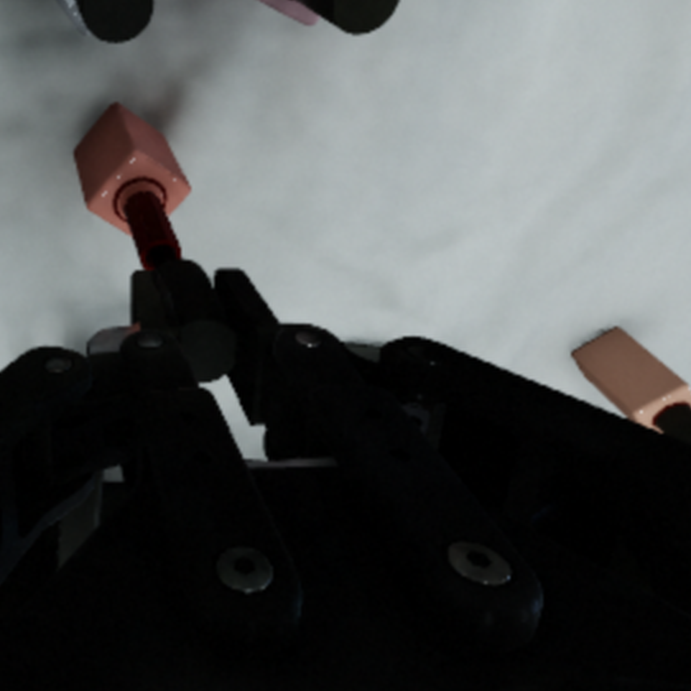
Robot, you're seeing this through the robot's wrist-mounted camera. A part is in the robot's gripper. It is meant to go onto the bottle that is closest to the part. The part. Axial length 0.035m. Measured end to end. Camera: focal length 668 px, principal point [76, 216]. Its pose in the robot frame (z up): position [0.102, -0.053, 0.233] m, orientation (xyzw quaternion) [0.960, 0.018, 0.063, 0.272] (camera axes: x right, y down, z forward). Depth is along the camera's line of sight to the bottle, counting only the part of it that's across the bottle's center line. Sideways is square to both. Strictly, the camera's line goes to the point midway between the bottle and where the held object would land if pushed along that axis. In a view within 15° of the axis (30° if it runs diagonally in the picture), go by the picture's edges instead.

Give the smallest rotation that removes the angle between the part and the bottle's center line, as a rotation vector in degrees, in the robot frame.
[12, 6, 0]
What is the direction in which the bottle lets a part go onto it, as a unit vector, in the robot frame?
[0.00, 0.00, -1.00]
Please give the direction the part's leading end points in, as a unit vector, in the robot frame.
[0.11, -0.22, -0.97]
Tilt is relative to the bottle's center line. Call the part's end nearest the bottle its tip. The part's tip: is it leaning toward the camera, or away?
away
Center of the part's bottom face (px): [178, 286]
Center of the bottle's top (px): [161, 257]
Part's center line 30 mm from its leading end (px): [198, 341]
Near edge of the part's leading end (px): [168, 260]
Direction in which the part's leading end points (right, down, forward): [-0.02, -0.33, 0.95]
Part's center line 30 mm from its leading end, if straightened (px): [208, 364]
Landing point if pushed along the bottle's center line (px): [166, 256]
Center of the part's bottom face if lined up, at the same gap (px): [172, 287]
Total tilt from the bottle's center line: 14°
